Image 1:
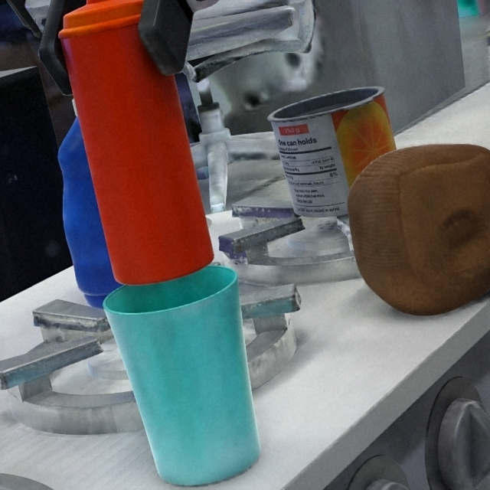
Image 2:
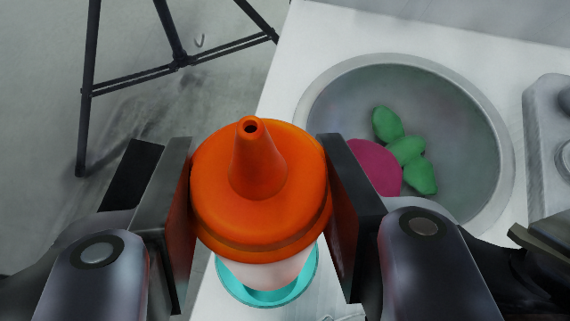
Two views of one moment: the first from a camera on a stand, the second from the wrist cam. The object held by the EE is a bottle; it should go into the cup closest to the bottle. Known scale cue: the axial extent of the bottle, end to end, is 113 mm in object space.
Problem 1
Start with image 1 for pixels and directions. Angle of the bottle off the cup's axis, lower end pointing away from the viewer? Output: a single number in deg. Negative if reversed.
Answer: -1

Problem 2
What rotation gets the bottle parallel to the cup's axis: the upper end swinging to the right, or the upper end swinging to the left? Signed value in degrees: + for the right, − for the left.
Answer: 0

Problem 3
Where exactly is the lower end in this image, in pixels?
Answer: (165, 269)

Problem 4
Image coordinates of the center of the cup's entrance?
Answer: (170, 288)

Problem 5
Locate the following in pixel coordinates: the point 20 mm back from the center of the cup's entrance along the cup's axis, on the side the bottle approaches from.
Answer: (157, 234)

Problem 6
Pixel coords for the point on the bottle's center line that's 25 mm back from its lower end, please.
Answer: (149, 200)

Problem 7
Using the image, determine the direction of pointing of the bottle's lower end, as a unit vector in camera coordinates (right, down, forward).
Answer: [0.20, 0.95, 0.24]

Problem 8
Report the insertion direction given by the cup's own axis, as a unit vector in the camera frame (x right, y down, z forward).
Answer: [0.20, 0.94, 0.26]

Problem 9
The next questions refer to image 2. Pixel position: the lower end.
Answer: (266, 249)

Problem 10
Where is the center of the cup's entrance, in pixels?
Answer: (266, 252)

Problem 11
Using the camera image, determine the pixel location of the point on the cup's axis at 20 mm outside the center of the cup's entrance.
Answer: (265, 243)

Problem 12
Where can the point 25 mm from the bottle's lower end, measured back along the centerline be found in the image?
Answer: (265, 237)

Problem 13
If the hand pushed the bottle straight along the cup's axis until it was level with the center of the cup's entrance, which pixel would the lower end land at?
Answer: (267, 252)

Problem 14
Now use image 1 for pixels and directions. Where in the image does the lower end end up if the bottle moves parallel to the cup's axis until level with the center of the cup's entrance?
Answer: (169, 288)

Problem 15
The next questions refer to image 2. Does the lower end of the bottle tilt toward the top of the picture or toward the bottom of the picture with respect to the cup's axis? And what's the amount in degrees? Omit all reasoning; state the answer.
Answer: 1° up

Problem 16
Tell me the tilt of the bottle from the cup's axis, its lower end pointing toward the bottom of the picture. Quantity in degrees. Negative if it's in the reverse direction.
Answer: -1
